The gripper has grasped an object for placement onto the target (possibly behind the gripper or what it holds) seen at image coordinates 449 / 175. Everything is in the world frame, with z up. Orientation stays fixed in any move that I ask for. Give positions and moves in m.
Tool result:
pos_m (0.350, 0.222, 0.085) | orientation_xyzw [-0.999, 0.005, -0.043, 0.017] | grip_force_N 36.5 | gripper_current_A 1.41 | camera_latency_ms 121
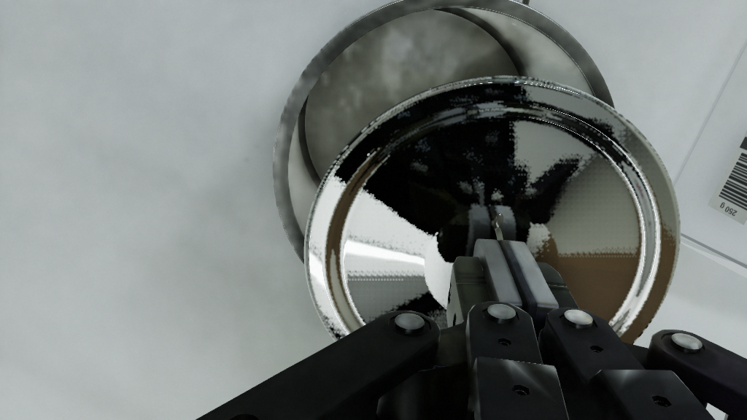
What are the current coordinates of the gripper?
(0.350, 0.222, 0.085)
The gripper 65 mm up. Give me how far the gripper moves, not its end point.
(0.000, 0.000, 0.065)
